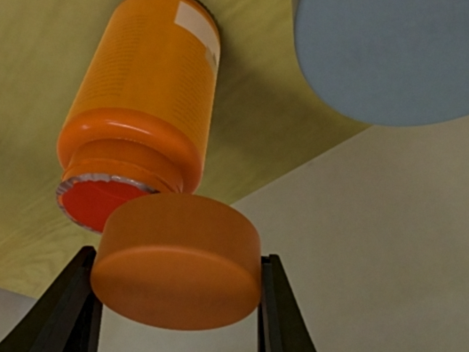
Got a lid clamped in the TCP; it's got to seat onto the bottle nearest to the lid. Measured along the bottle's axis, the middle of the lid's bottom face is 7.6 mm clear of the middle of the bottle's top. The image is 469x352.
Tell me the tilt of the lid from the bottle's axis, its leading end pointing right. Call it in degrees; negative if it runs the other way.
-0.2

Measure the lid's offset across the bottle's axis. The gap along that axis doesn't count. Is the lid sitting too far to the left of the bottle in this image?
No

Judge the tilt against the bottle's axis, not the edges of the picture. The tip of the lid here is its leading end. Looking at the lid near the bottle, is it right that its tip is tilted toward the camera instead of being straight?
No

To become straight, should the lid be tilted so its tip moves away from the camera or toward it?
It should be tilted so its tip moves toward the camera.
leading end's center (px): (182, 244)
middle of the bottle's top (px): (117, 212)
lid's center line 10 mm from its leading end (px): (178, 271)
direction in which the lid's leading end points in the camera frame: [0.06, -0.73, 0.68]
